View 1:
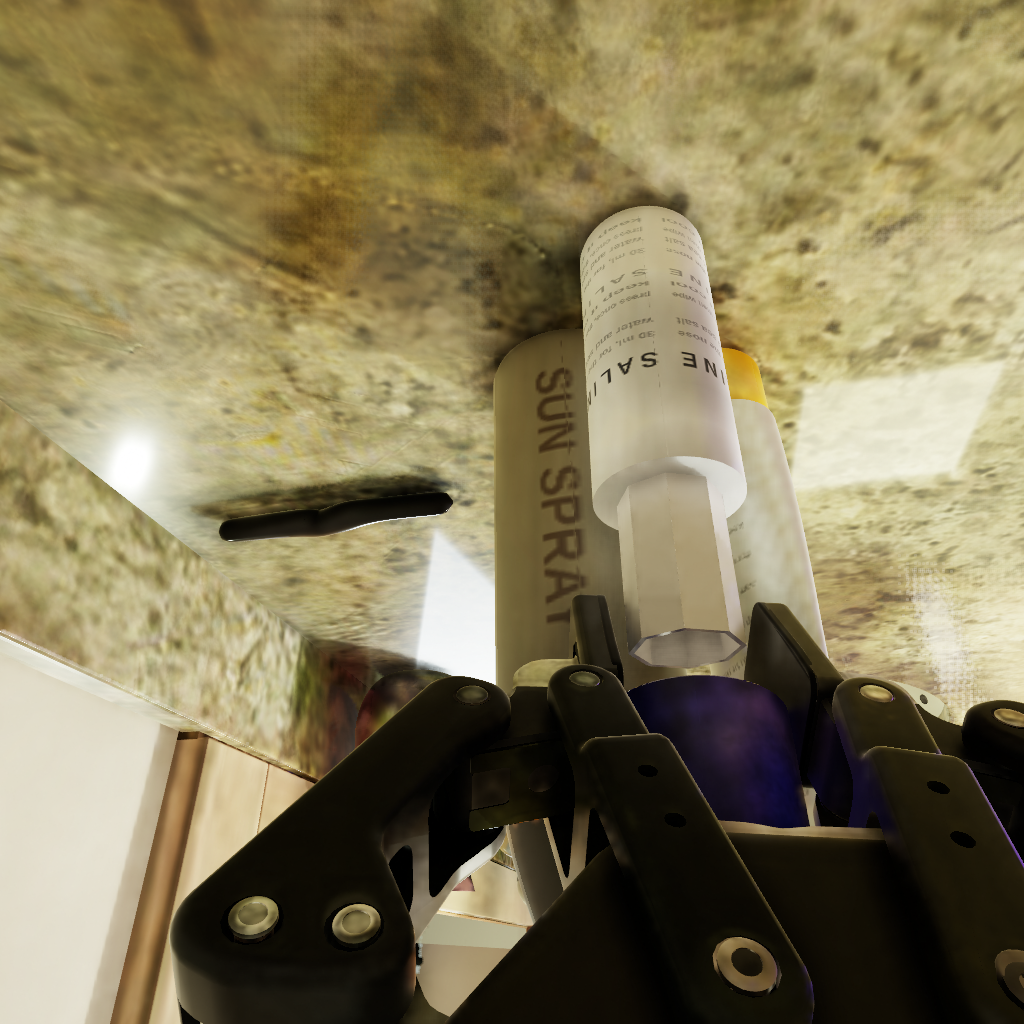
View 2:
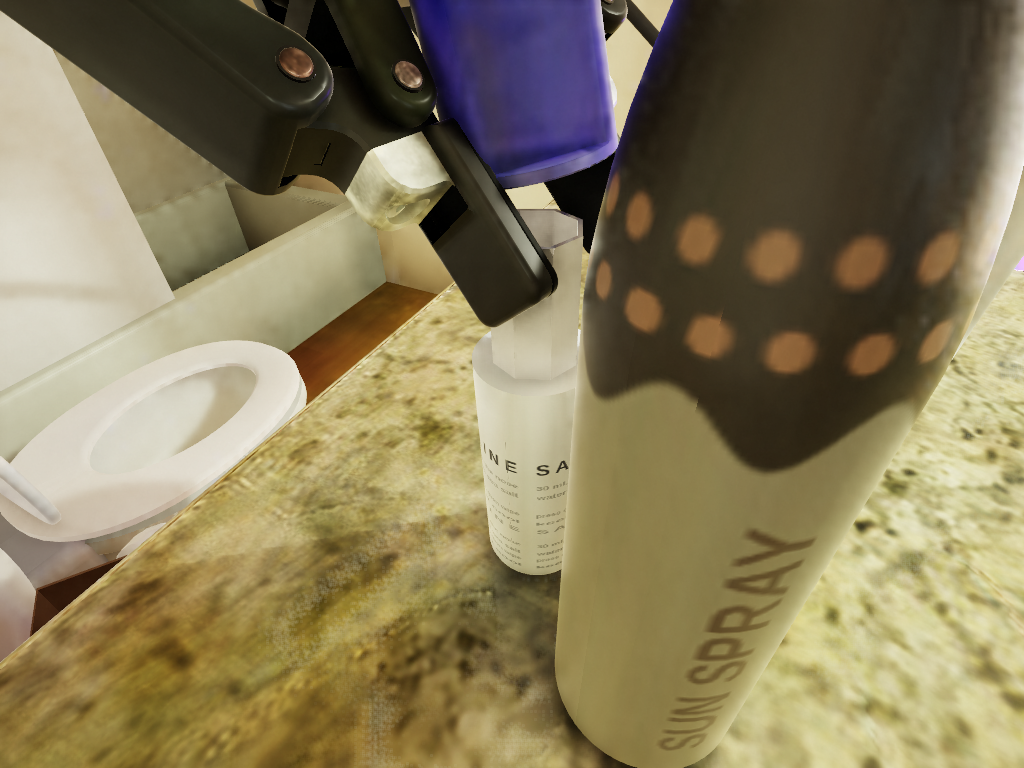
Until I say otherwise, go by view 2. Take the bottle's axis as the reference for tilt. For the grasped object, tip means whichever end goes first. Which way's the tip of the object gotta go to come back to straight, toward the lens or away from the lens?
Away
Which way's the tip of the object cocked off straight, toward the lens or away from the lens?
Toward
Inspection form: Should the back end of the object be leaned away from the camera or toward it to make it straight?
The back end should be leaned 5° toward the camera.
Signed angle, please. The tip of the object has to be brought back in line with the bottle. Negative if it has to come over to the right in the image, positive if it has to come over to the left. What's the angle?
11°
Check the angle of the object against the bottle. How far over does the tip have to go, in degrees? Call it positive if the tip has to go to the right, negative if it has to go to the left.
-11°
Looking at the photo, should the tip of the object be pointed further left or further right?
It should be pointed further left.
